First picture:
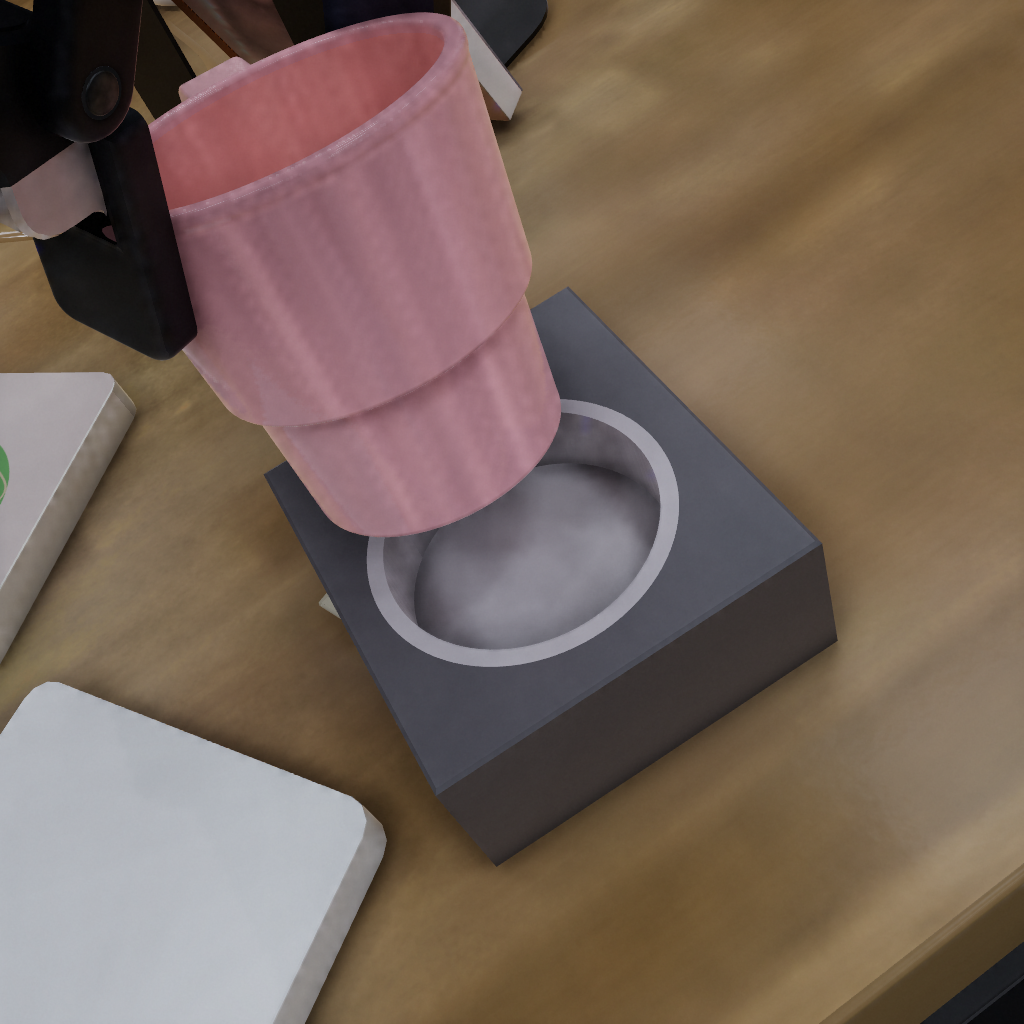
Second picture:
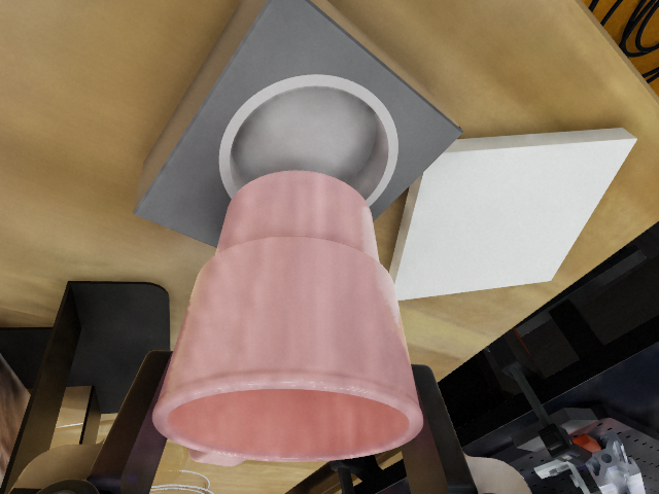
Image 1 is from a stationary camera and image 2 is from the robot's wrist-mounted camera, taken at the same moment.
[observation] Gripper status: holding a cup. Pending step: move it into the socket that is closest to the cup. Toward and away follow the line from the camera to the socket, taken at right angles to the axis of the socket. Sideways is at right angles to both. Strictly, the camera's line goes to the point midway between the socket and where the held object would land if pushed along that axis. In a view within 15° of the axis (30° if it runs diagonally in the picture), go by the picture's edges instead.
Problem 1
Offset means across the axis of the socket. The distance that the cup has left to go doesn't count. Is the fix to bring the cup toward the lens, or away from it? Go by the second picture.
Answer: Toward the lens, 13.4 mm.
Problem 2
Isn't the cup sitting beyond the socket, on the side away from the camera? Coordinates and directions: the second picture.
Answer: Yes
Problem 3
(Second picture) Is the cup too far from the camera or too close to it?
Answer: Too far from the camera, by 13.4 mm.
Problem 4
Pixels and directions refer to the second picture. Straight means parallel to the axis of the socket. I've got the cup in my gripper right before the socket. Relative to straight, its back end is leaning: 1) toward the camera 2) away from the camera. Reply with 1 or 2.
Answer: 2
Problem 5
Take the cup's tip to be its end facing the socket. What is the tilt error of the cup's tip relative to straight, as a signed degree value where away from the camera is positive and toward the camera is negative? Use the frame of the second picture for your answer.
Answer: -7.0°
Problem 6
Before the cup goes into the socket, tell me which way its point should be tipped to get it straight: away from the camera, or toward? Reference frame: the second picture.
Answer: Away
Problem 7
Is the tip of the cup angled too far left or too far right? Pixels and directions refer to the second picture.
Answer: Too far right
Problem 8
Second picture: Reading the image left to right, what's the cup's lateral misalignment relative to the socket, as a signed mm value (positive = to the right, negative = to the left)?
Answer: -8.2 mm
